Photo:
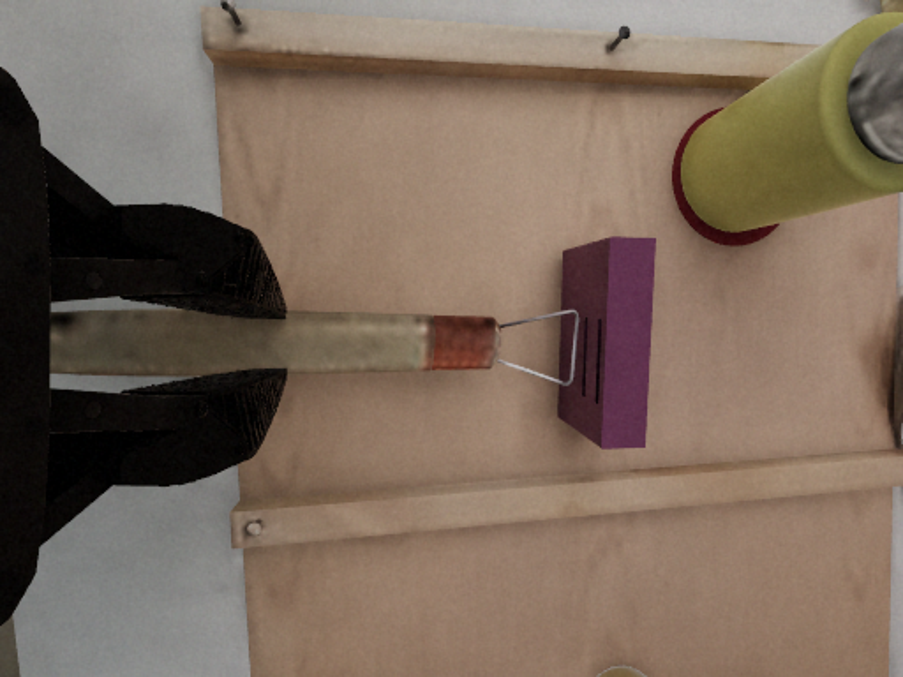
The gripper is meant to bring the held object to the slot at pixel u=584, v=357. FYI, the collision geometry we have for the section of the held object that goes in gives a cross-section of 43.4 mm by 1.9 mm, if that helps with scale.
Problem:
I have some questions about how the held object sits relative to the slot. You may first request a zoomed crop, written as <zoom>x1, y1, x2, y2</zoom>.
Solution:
<zoom>250, 130, 620, 500</zoom>
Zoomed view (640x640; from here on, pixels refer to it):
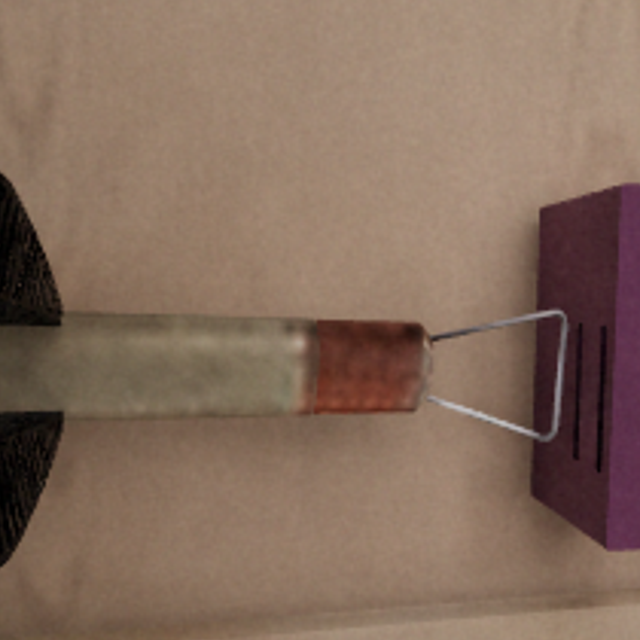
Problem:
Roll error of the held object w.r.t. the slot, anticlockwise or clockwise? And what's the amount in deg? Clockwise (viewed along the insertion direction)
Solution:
3° clockwise
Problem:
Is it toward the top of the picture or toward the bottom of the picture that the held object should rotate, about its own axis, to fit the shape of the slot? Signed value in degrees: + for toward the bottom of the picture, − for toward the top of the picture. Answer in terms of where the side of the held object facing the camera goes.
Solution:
-3
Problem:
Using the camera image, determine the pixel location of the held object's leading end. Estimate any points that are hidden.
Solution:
[562, 376]
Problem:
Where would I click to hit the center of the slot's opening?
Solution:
[578, 392]
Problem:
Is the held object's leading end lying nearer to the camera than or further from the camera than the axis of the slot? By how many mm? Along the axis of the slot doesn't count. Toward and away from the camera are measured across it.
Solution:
Unclear from this view: probably between 5 mm nearer and 5 mm further. A closer look or another angle would help.
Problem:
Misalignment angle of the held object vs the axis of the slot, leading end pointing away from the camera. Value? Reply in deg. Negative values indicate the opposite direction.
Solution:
12
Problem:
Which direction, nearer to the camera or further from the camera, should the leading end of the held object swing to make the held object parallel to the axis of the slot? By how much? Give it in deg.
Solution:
12° nearer
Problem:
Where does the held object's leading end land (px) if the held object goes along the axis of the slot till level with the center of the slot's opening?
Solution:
[572, 376]
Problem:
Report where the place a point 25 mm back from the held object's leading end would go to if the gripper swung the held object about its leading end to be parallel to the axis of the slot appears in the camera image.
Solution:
[489, 376]
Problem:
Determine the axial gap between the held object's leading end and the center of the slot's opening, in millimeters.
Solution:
3
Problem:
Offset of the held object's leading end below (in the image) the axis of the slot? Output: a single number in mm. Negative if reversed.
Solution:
-5
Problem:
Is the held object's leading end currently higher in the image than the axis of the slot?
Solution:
yes
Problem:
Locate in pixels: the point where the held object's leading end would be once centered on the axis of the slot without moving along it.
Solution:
[567, 392]
